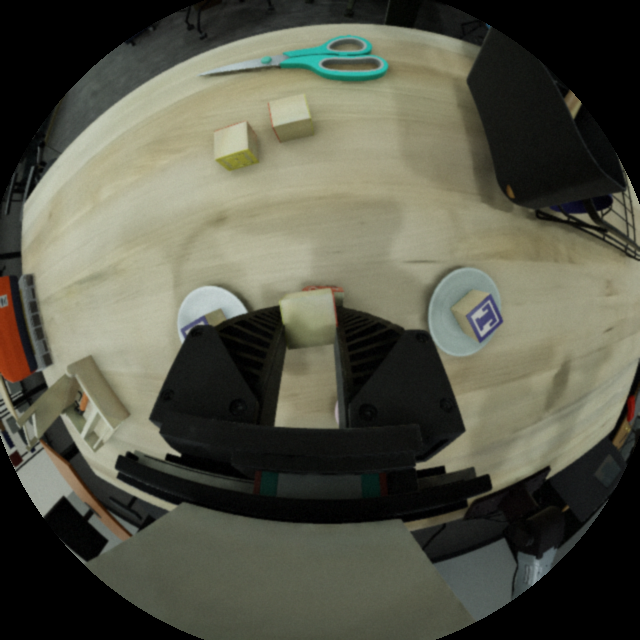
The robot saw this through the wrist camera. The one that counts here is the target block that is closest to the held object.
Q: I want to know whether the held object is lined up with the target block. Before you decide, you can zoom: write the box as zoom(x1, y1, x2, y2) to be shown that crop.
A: zoom(270, 240, 370, 340)
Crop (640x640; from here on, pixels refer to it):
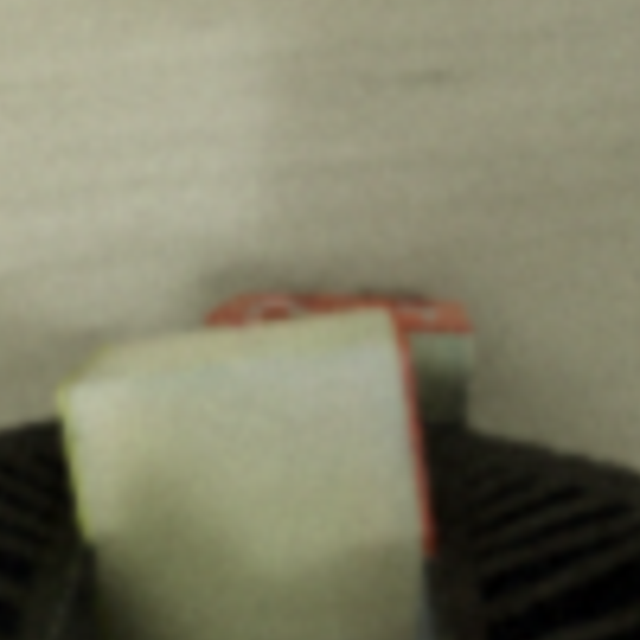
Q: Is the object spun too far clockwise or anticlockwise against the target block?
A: anticlockwise
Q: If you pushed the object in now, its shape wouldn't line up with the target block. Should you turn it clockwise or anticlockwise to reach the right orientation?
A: Turn it clockwise.
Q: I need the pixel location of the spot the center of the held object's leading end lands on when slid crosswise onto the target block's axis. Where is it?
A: (330, 472)
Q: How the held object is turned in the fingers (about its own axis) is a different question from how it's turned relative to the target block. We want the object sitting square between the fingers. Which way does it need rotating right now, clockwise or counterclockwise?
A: It needs rotating clockwise, by 9°.
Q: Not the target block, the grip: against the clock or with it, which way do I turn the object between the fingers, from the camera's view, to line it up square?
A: with
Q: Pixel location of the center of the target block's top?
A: (334, 458)
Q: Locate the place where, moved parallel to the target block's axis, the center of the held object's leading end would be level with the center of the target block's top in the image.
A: (274, 447)
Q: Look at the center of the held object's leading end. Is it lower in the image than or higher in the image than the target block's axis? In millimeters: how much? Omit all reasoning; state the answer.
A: higher, 1 mm
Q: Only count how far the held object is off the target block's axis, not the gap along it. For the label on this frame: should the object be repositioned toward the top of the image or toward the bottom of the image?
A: Bottom
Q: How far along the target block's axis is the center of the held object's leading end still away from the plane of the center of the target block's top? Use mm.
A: Can't tell exactly from nearly end-on: about 0 to 17 mm. A look from the side would settle it.
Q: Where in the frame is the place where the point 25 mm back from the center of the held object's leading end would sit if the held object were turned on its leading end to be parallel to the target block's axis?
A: (242, 516)
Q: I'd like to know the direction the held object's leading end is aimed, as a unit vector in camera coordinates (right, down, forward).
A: [0.00, -0.23, 0.97]
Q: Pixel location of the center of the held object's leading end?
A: (268, 460)
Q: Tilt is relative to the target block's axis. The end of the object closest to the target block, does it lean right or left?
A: It leans left.
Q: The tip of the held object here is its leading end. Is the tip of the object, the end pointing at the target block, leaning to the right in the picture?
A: No
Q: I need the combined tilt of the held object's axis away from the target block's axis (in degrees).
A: 3°
